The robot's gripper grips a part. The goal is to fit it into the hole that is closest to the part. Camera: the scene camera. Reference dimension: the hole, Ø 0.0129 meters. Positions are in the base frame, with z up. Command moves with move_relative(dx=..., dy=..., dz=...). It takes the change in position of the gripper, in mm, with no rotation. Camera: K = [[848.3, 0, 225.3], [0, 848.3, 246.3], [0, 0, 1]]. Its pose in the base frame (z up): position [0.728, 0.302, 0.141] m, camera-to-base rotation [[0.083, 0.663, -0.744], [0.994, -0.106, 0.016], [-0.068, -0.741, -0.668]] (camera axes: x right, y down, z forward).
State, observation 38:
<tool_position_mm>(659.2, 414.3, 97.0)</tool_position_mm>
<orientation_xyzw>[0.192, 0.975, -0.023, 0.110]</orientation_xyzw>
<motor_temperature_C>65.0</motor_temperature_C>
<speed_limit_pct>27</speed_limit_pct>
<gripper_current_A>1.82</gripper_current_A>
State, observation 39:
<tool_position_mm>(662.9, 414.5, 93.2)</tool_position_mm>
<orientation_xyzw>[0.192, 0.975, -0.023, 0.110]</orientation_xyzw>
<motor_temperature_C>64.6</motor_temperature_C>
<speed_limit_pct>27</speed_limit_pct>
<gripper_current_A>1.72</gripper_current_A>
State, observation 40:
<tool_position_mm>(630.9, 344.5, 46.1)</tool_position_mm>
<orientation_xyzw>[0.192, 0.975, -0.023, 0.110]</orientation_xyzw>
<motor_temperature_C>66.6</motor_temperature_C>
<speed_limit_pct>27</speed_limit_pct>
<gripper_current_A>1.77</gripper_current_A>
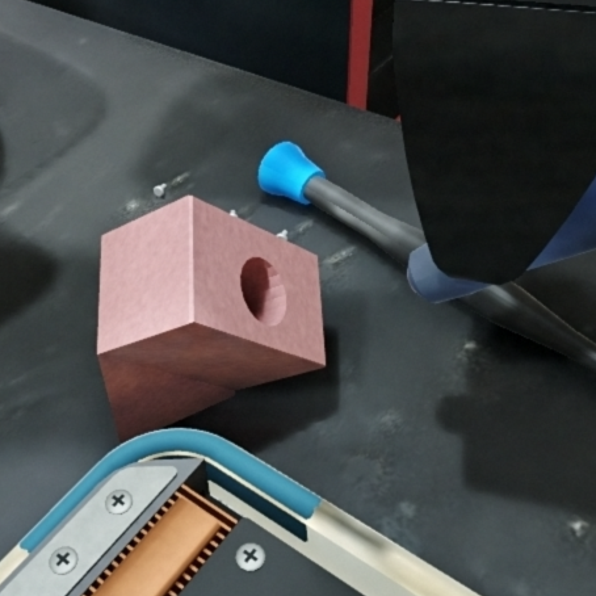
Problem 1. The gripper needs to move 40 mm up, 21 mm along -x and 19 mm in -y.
move_relative(dx=-21.0, dy=-19.0, dz=40.0)
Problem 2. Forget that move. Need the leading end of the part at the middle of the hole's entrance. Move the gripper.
move_relative(dx=-9.5, dy=-24.4, dz=-7.9)
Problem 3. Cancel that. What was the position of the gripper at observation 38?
(659.2, 414.3, 97.0)
